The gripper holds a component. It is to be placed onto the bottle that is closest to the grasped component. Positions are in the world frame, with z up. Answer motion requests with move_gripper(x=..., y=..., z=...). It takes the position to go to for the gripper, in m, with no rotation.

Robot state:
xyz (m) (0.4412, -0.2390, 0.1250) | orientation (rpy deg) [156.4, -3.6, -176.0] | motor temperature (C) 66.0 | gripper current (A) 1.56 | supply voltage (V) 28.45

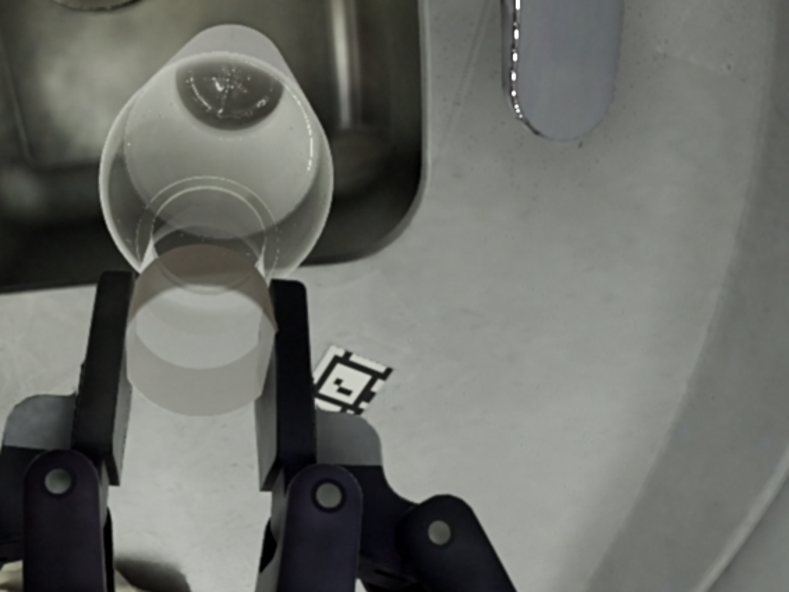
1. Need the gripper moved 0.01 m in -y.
move_gripper(x=0.4412, y=-0.2490, z=0.1250)
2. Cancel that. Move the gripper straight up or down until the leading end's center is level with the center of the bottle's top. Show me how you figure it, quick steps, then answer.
Now at (0.4412, -0.2390, 0.1250)
Move by (0.0000, 0.0000, -0.0184)
x: 0.4412 + 0.0000 = 0.4412
y: -0.2390 + 0.0000 = -0.2390
z: 0.1250 - 0.0184 = 0.1066
So: move_gripper(x=0.4412, y=-0.2390, z=0.1066)
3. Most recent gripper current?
1.56 A
